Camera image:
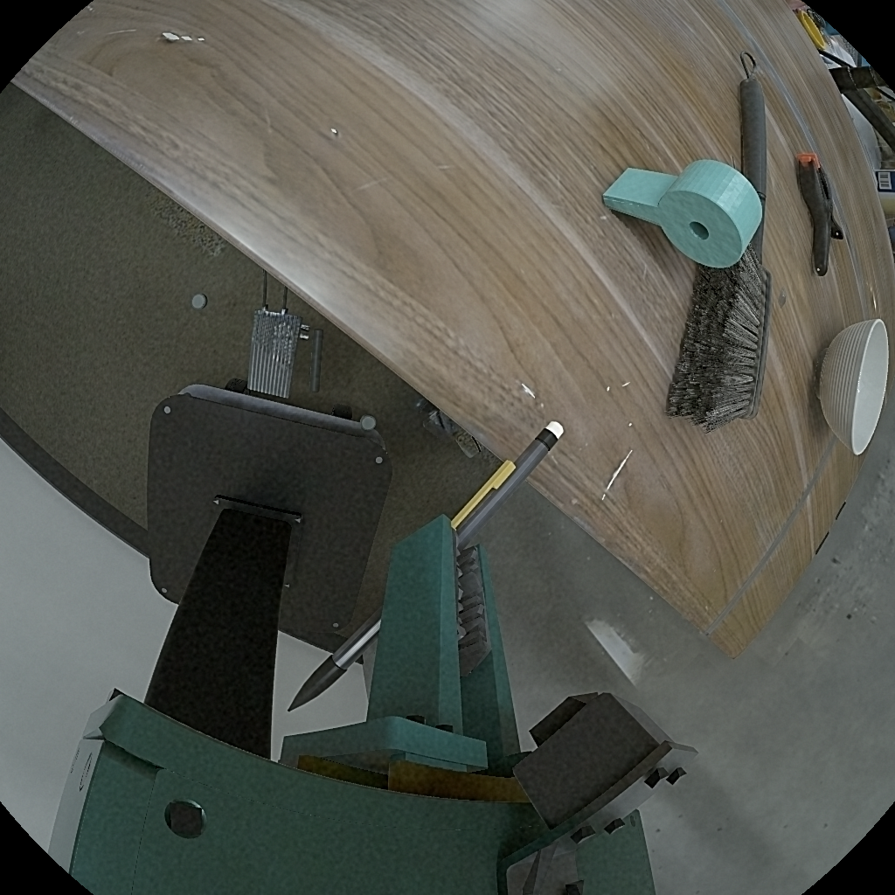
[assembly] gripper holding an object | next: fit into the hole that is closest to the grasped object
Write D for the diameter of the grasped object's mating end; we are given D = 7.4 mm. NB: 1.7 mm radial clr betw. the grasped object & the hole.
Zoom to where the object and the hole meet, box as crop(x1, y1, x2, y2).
crop(370, 150, 790, 570)
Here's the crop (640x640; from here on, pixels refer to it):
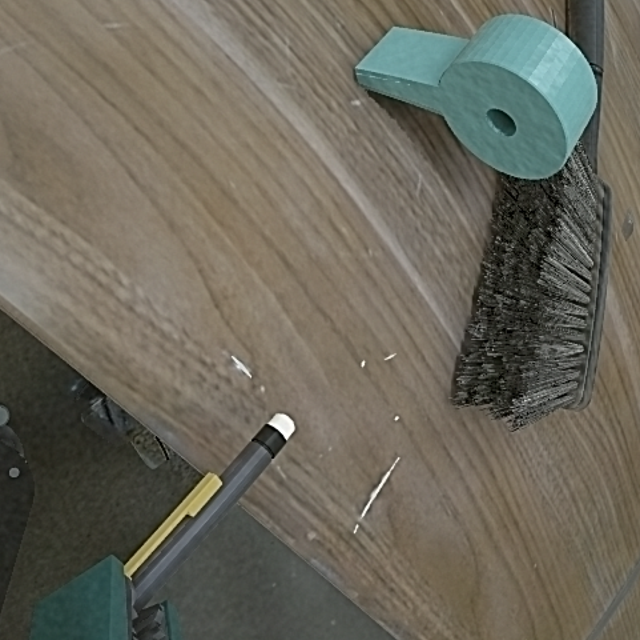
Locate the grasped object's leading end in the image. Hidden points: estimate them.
(286, 420)
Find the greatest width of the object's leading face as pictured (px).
24 px
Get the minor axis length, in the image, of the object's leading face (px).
10 px
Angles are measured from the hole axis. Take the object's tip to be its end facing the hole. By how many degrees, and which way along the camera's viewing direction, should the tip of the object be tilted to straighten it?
16° toward the camera
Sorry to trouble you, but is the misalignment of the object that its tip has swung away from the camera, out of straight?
Yes
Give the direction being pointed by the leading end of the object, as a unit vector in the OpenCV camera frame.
[0.68, -0.71, 0.19]
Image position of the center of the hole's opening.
(500, 122)
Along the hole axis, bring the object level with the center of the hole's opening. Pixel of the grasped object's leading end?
(504, 130)
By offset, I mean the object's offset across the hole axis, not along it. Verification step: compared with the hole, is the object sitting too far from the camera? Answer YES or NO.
YES
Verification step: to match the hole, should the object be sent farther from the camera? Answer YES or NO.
NO
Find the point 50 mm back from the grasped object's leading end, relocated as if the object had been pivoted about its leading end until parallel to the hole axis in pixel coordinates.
(159, 570)
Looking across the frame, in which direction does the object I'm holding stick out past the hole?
To the right.
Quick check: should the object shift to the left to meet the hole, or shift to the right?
It should shift to the left.
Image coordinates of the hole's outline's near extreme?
(507, 113)
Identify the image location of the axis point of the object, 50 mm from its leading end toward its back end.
(155, 570)
